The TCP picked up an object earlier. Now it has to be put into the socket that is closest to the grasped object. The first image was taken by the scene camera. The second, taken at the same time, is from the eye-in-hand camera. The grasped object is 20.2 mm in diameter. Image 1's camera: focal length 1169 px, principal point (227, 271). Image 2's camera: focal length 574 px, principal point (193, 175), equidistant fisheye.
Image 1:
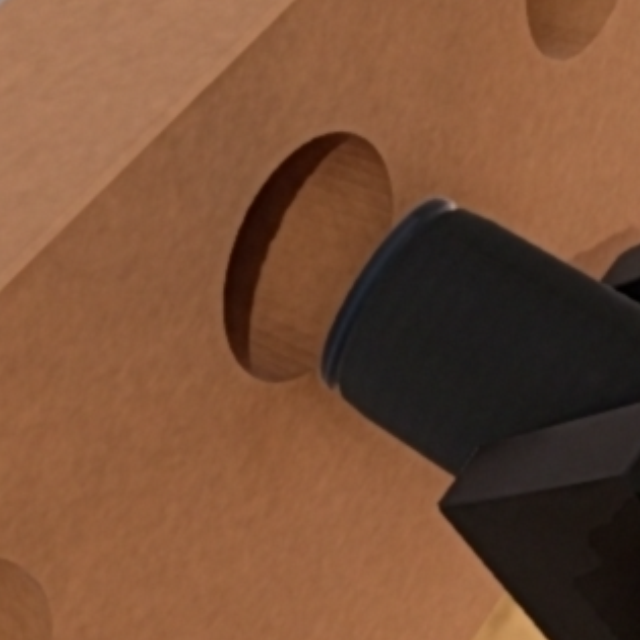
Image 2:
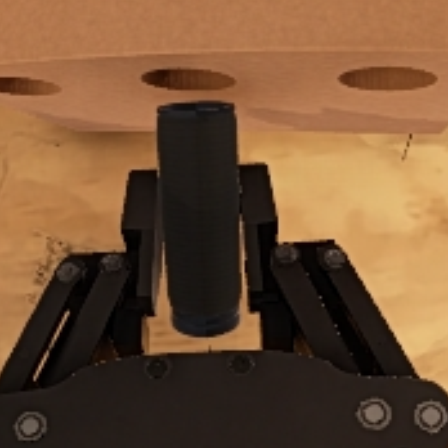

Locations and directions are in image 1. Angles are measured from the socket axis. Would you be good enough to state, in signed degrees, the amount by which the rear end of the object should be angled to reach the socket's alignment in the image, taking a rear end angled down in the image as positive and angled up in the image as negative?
-10°
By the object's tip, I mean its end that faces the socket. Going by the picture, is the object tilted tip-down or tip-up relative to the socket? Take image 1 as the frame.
tip-up
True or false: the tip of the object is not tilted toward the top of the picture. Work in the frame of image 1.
False
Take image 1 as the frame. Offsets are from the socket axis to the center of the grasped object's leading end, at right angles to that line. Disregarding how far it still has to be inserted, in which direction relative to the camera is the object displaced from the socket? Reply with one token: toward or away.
away
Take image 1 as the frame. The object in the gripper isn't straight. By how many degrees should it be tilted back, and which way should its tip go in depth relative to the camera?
16°, tip away from the camera
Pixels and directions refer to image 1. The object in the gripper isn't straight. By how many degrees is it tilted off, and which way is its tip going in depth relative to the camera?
16°, tip toward the camera
